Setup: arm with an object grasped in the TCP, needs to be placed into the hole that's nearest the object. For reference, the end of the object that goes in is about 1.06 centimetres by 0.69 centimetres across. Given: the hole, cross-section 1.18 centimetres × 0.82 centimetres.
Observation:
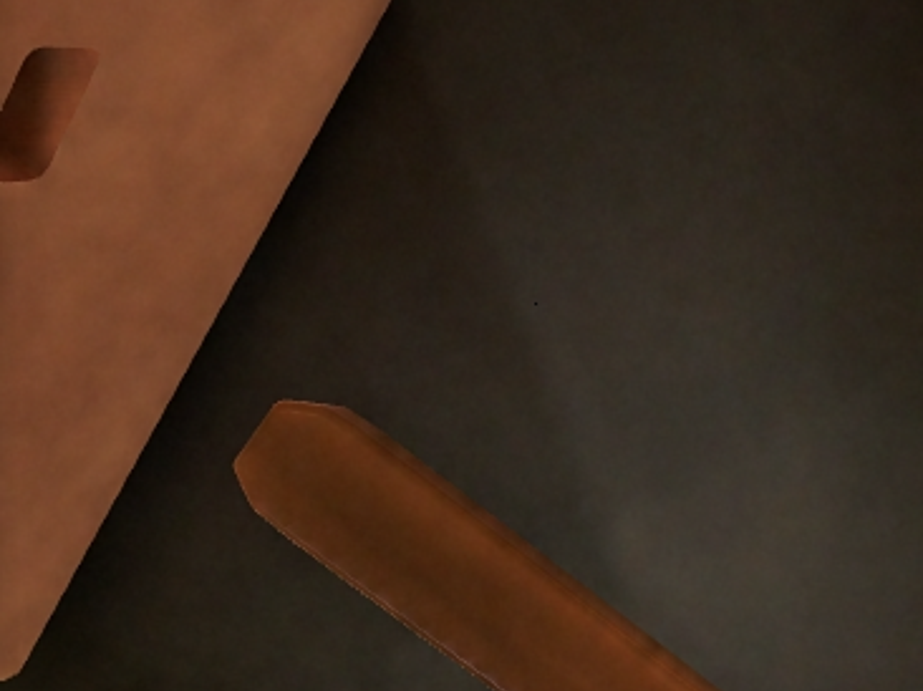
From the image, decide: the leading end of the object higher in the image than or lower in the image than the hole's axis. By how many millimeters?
Lower, 8.2 mm
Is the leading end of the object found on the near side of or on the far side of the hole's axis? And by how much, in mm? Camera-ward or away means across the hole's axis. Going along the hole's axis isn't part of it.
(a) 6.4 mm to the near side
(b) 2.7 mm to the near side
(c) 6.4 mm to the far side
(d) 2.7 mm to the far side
c
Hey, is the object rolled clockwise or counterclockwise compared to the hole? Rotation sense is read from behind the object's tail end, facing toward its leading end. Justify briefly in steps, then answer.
Across its leading end, its midline runs from (236, 472) to (295, 389)
Matched to the hole, that would run from (243, 471) to (289, 391)
So it's rolled about 15° clockwise
Answer: Clockwise
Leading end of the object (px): (265, 431)
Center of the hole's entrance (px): (36, 116)
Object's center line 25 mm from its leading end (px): (529, 630)
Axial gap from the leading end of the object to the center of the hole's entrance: 24.0 mm
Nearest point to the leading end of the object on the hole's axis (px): (314, 332)
